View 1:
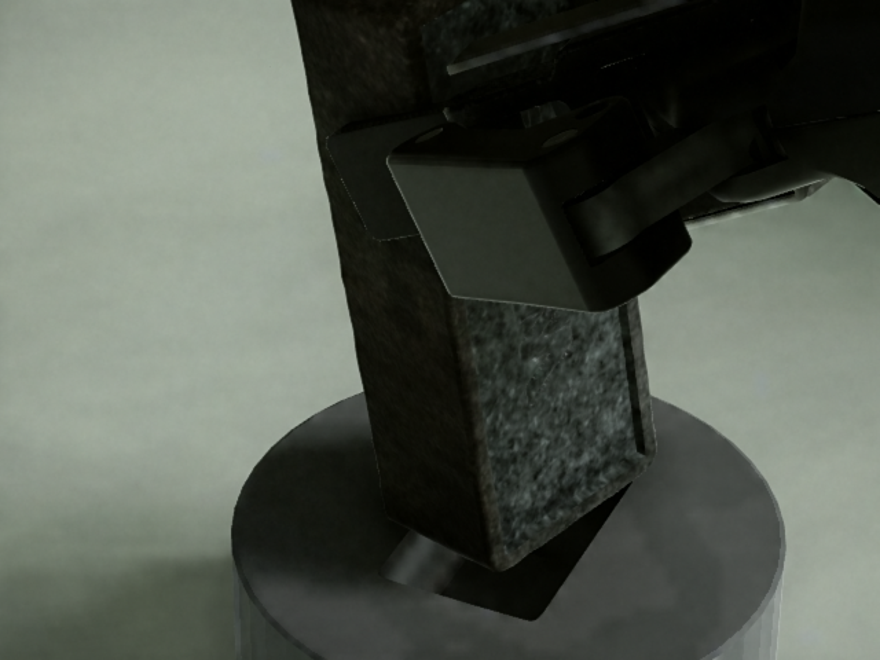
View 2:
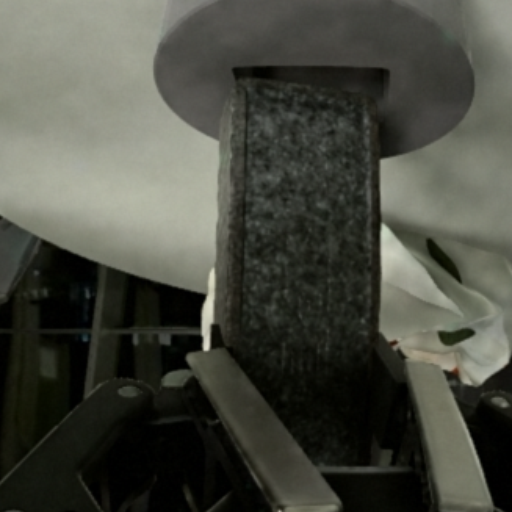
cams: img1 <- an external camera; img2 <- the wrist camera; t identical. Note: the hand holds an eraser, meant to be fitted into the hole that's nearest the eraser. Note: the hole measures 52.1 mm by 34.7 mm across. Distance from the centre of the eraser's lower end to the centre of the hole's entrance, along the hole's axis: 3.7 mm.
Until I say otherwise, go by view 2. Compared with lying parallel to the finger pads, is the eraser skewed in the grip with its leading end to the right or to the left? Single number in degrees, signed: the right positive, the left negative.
-0.5
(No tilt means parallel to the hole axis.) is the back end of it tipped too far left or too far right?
right
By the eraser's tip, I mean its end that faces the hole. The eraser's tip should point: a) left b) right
b
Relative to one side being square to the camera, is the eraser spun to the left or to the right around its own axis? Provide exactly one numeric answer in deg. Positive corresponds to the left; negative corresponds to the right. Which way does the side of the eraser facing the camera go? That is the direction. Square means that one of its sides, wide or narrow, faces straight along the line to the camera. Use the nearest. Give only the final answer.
-15.7
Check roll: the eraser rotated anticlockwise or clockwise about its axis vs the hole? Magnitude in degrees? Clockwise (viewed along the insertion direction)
Clockwise, 21.0 deg
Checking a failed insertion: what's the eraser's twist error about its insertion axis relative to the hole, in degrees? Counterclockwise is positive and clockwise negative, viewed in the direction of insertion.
-21.0°
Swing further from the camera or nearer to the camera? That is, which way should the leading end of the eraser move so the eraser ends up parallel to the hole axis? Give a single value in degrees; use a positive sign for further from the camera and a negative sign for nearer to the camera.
7.9
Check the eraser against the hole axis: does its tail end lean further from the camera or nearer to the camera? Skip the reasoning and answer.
Further
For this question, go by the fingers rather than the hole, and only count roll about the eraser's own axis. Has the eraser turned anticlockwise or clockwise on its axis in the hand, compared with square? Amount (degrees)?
Clockwise, 5.7 deg
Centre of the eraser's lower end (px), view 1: [524, 495]
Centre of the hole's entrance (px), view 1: [508, 525]
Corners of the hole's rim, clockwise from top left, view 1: [482, 434], [636, 477], [535, 623], [374, 575]
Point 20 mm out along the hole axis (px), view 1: [510, 445]
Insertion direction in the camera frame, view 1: [-0.01, 0.82, 0.57]
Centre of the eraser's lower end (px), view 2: [295, 101]
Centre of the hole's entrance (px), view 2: [313, 94]
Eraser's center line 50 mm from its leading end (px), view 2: [295, 241]
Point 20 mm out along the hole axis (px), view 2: [311, 143]
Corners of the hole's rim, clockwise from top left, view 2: [230, 66], [390, 68], [385, 122], [248, 119]
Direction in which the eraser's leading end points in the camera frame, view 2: [0.04, -1.00, -0.02]
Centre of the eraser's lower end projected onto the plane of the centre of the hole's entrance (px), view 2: [295, 93]
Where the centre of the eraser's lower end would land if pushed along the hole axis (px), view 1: [524, 509]
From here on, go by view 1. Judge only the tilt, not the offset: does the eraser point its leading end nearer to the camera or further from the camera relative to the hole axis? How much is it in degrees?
Nearer, 1.1 deg
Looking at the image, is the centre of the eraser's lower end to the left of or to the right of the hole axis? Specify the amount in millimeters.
Right, 3.1 mm
